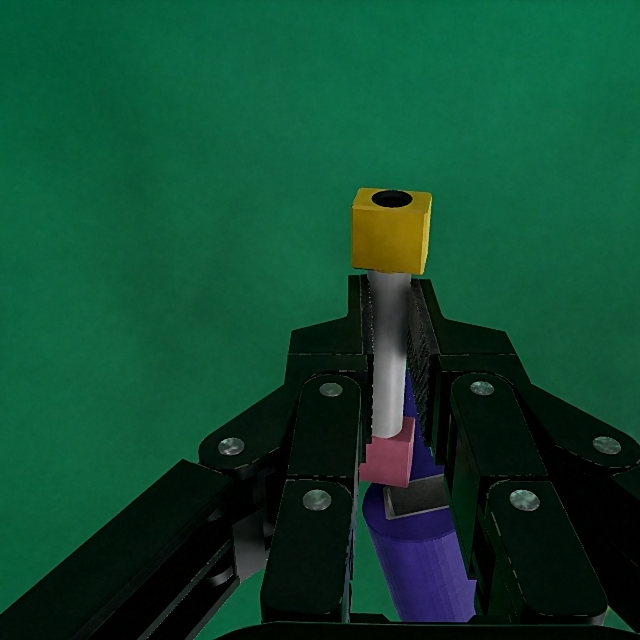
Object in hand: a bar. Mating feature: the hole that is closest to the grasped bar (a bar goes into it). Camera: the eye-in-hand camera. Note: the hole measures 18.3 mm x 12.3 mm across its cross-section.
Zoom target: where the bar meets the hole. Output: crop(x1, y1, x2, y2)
crop(290, 320, 550, 580)
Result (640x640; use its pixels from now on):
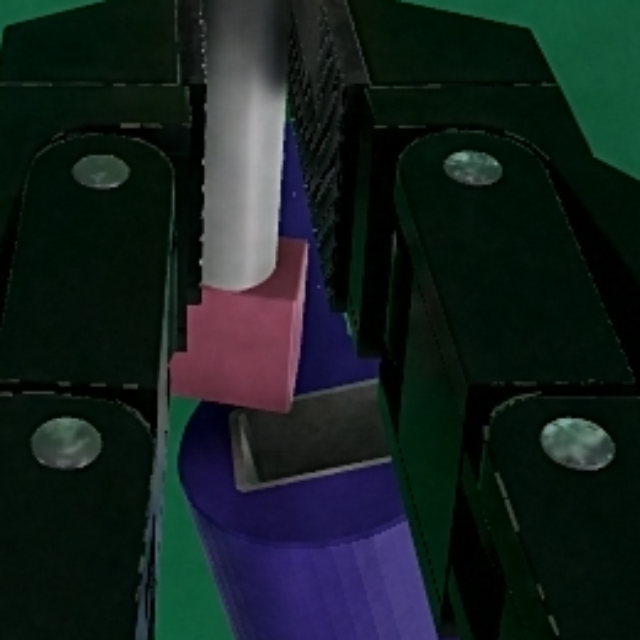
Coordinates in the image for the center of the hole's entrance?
(321, 431)
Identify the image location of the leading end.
(225, 372)
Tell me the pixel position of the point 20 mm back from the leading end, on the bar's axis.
(230, 244)
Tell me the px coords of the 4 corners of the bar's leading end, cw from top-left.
(164, 331), (300, 351), (289, 417), (147, 394)
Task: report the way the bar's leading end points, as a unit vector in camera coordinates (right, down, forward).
[0.02, 0.82, 0.57]
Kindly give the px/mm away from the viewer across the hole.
6.0
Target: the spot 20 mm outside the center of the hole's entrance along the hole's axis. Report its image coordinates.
(280, 292)
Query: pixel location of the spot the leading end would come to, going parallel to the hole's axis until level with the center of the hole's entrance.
(241, 423)
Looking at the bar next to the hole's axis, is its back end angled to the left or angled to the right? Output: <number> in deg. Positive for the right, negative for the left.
14
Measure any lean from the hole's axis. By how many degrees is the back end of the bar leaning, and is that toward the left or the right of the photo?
14°, toward the right.
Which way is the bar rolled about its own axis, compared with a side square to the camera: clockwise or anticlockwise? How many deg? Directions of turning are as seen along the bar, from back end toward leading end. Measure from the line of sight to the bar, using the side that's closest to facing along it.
7 degrees clockwise
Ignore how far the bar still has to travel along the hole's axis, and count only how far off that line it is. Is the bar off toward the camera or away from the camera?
away from the camera
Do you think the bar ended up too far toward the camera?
No
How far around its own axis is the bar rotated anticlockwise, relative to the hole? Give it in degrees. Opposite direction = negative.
-14
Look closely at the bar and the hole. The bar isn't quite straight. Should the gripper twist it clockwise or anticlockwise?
anticlockwise
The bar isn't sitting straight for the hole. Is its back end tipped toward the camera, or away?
Toward
